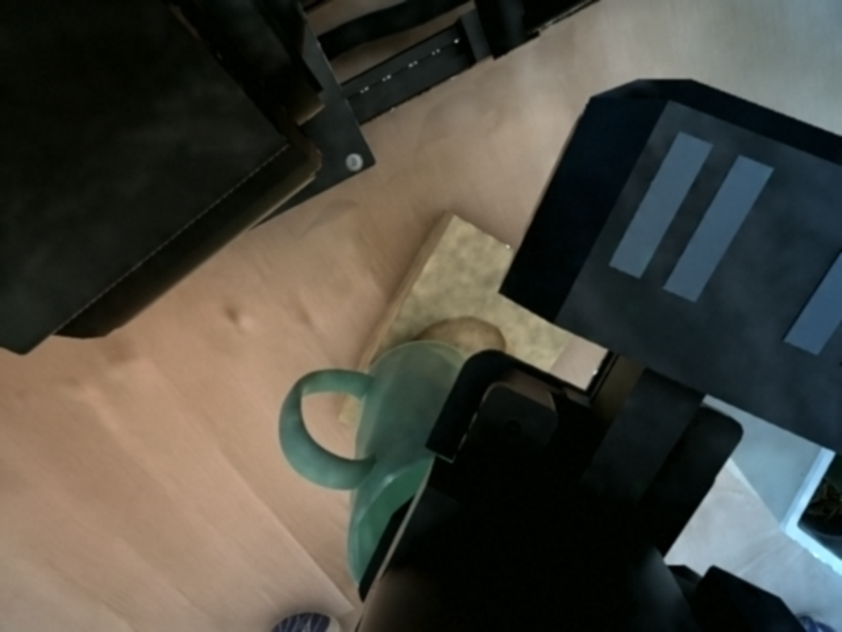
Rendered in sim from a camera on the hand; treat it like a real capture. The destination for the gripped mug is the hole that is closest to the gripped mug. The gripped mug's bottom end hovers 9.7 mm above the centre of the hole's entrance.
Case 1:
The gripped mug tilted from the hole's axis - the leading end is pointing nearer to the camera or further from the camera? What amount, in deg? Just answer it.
Nearer, 1 degree
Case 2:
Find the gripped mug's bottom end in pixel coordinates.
[420, 394]
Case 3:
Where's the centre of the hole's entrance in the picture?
[457, 373]
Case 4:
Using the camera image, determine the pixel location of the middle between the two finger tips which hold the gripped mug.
[508, 421]
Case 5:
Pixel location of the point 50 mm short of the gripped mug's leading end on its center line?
[438, 450]
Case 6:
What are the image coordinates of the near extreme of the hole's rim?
[438, 320]
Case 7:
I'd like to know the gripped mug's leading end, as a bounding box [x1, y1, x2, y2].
[360, 340, 478, 443]
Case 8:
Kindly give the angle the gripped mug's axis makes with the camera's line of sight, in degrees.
33 degrees
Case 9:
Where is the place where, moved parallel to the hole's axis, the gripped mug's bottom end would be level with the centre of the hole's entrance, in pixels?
[418, 385]
